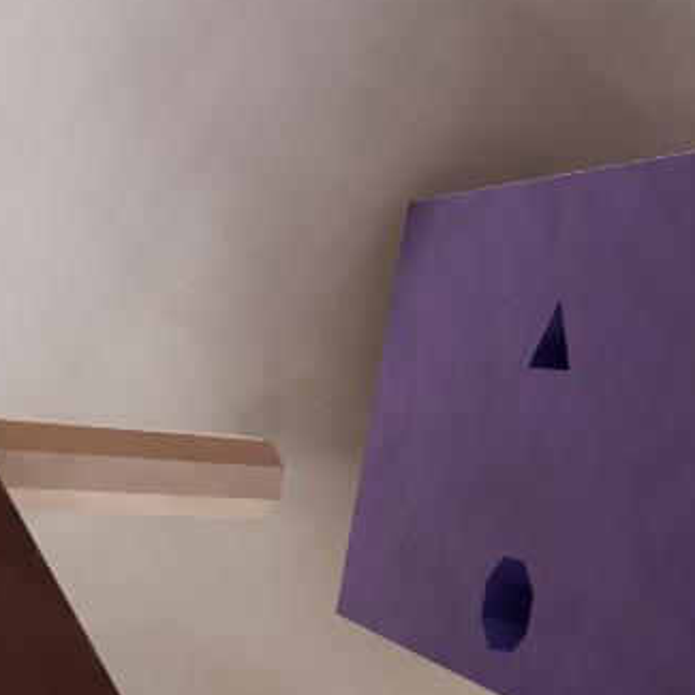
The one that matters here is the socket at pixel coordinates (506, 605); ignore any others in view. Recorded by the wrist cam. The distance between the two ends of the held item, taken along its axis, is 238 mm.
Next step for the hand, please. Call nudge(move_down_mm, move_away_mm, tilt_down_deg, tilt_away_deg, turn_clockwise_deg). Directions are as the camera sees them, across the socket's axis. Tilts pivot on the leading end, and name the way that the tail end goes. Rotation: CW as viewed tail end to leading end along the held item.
nudge(7.1, 7.7, -5, 32, 0)
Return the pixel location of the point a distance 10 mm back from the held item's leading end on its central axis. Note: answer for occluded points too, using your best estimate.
(168, 472)
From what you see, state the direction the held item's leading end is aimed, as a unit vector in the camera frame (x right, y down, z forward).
[0.74, 0.09, 0.67]
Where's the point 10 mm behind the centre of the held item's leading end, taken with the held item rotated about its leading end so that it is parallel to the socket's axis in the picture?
(132, 456)
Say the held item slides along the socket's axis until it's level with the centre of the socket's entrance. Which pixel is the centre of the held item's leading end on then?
(563, 531)
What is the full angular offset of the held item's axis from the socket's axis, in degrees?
33
